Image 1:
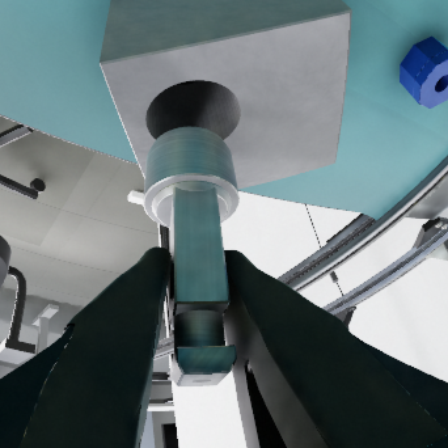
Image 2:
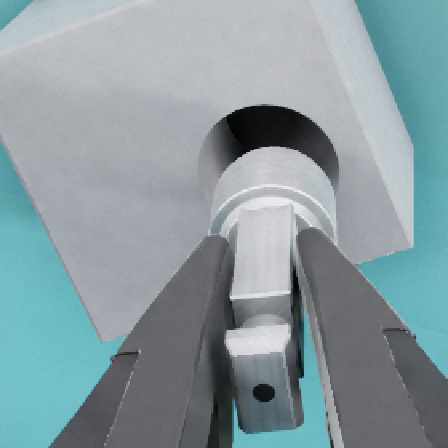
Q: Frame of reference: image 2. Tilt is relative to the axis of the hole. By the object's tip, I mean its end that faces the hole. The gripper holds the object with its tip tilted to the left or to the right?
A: The tip is tilted to the left.
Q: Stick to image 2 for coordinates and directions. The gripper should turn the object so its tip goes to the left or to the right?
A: So the tip goes to the right.
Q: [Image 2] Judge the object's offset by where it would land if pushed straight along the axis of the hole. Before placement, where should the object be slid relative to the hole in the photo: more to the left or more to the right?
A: It should be slid more to the left.
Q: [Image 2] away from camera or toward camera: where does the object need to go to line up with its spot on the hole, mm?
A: away from camera, 1.8 mm
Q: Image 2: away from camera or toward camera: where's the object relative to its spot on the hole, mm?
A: toward camera, 1.8 mm
